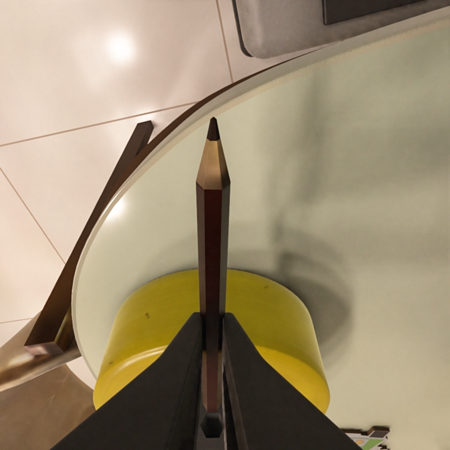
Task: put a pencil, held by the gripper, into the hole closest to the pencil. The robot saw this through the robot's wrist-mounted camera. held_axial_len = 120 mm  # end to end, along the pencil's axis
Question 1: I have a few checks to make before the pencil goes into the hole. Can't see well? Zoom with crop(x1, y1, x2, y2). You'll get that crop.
crop(130, 330, 250, 450)
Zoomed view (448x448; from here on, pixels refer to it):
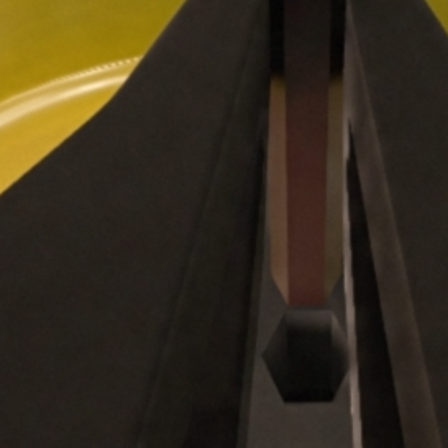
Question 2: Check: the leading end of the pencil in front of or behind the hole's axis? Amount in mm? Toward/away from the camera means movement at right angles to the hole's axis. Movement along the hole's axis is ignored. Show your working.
Leading end at [306, 274], hole at [308, 355]
Gap along the axis ≈ 31.9 mm
Pushed straight in, it lands at [308, 398]
Its miss has a component of 42.7 px toward the viewer
Scale that way ≈ 8.6 px/mm
Offset = 42.7 / 8.6 = 5.0 mm
Answer: 5.0 mm in front
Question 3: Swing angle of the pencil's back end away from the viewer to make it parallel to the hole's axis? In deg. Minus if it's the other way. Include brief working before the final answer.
Leading end at [306, 274]
30 mm back along its center line: [307, 127]
If it were straight, that would be at [303, 122]
The difference has a component of 5.1 px toward the viewer
At about 9.78 px/mm, that's 5.1 / 9.78 = 0.5 mm
Its back end leans asin(0.5 / 30) = 1° that way, so its leading end points away from the viewer
Answer: 1
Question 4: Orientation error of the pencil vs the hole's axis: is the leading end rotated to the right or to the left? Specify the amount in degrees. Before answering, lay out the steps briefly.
Leading end at [306, 274]
30 mm back along its center line: [307, 127]
If it were straight, that would be at [303, 122]
The difference has a component of 3.8 px to the right
At about 10.58 px/mm, that's 3.8 / 10.58 = 0.4 mm
Its back end leans asin(0.4 / 30) = 1° that way, so its leading end points to the left
Answer: 1° left
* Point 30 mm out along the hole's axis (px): [306, 238]
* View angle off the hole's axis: 22°
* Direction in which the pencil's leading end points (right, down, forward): [-0.03, 0.78, 0.62]
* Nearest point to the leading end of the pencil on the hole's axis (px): [305, 229]
